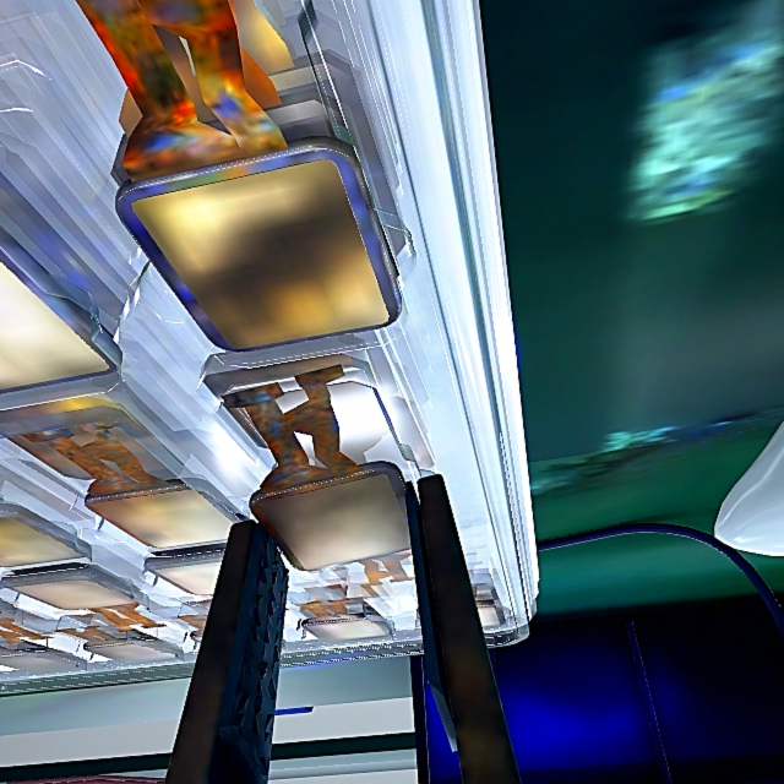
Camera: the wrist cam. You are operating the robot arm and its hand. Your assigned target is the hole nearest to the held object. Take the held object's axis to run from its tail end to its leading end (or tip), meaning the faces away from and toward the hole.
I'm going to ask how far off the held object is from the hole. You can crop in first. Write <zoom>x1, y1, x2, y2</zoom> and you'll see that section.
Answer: <zoom>10, 220, 470, 680</zoom>
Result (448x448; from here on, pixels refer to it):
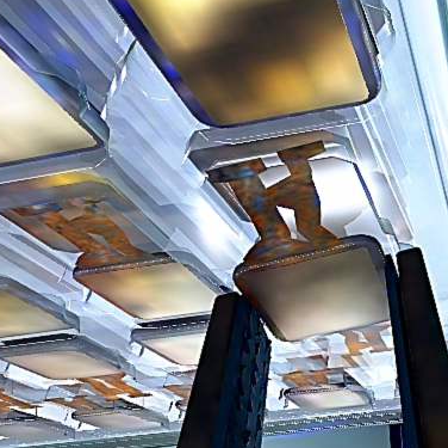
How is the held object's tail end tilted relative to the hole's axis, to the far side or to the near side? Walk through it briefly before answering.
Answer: Leading end at (322, 288)
10 mm back along its center line: (326, 326)
If it were straight, that would be at (323, 329)
The difference has a component of 2.3 px to the near side
At about 1.41 px/mm, that's 2.3 / 1.41 = 1.6 mm
Its tail end leans asin(1.6 / 10) = 9° that way, so its leading end points to the far side
So: near side
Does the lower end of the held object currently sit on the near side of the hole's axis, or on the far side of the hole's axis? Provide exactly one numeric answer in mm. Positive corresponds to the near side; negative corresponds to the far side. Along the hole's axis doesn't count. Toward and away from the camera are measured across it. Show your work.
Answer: Leading end at (322, 288), hole at (322, 248)
Gap along the axis ≈ 8.5 mm
Pushed straight in, it lands at (322, 256)
Its miss has a component of 8.4 px to the far side
Scale that way ≈ 1.73 px/mm
Offset = 8.4 / 1.73 = 4.9 mm
So: -4.9
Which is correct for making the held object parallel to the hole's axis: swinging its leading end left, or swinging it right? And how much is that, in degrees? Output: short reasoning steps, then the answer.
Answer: Leading end at (322, 288)
10 mm back along its center line: (326, 326)
If it were straight, that would be at (323, 329)
The difference has a component of 2.9 px right
At about 4.3 px/mm, that's 2.9 / 4.3 = 0.7 mm
Its tail end leans asin(0.7 / 10) = 4° that way, so its leading end points left
So: right, 4 degrees
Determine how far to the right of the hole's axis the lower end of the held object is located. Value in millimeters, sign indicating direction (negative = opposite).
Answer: 0.0
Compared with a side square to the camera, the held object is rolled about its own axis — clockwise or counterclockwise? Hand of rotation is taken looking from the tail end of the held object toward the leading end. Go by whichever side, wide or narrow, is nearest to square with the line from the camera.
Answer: counterclockwise
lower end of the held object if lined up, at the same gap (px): (322, 280)
